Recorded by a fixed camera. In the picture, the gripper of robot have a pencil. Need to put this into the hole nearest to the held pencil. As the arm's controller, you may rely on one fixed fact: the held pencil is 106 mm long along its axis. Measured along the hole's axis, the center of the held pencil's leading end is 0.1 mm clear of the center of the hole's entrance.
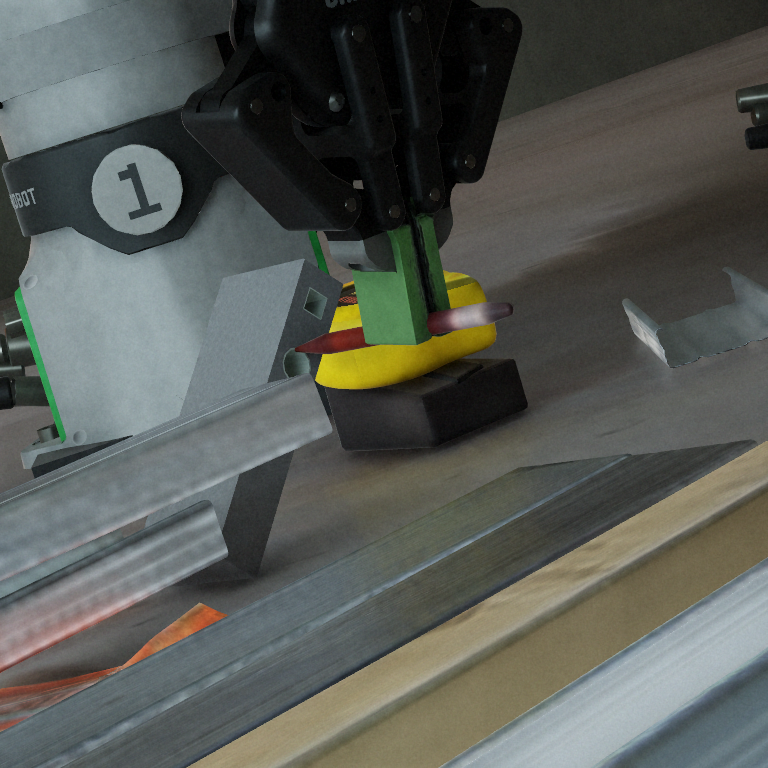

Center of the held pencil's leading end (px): x=295, y=350
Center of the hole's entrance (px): x=296, y=365
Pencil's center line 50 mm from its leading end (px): x=392, y=331
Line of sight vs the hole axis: 41°
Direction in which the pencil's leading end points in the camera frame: [-0.65, 0.11, 0.75]
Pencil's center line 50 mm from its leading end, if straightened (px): x=394, y=329
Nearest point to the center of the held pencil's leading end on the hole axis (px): x=297, y=365
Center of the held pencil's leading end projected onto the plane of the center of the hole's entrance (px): x=295, y=350
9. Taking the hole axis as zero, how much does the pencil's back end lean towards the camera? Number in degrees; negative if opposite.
1
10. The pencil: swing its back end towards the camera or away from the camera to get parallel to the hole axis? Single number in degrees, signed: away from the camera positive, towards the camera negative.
1
